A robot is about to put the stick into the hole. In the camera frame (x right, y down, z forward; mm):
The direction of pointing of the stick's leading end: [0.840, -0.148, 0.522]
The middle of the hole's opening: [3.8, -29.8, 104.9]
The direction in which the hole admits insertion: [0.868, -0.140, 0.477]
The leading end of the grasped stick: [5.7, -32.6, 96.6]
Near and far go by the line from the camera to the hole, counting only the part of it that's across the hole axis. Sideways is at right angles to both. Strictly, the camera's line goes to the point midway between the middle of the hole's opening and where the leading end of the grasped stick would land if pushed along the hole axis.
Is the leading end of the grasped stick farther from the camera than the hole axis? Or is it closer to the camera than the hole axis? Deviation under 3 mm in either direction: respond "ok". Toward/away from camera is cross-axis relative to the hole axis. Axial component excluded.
Closer

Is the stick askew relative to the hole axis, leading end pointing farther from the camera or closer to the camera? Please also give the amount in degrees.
Farther, 3 degrees

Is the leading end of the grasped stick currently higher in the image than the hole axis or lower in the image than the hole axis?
Higher

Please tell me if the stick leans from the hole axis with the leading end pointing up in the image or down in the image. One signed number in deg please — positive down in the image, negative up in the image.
0
